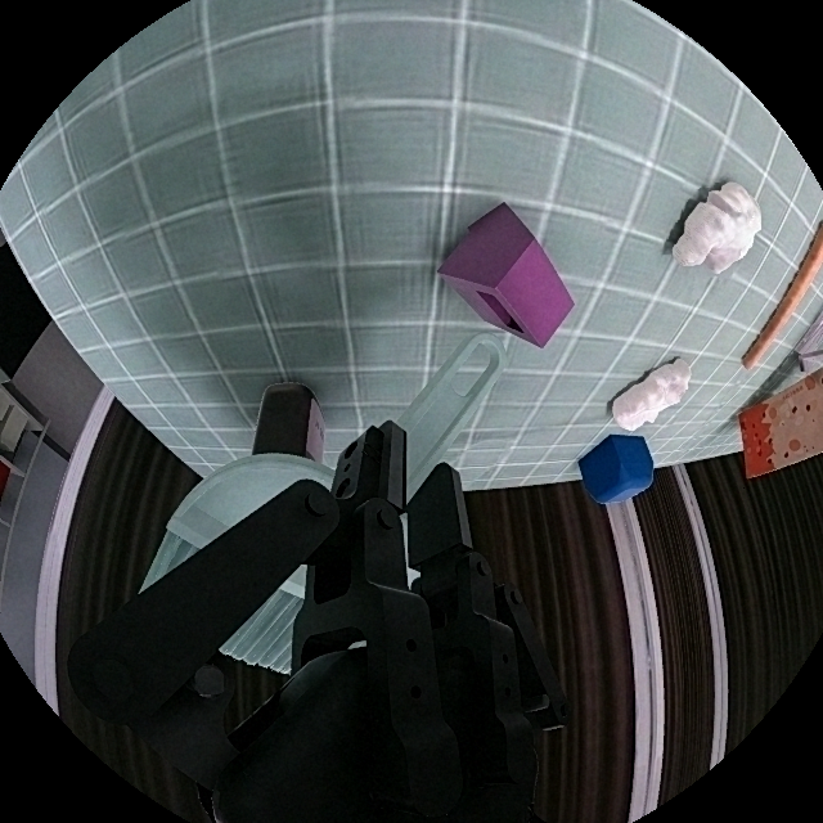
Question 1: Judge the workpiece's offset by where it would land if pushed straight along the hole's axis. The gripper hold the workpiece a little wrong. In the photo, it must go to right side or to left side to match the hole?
Left side
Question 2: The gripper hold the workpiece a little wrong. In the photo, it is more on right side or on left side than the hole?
Right side
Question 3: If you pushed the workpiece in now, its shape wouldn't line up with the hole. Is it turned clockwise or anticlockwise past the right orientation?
It's turned anticlockwise past it.
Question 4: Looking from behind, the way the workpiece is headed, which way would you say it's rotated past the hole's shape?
Counterclockwise.
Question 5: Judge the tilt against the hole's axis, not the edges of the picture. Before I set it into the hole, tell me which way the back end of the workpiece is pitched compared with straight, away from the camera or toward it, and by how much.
Toward the camera by 13°
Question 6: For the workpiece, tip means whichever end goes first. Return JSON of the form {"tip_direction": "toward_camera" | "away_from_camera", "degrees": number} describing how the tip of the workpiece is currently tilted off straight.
{"tip_direction": "away_from_camera", "degrees": 13}
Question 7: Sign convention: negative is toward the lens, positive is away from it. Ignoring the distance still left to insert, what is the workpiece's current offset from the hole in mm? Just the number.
6
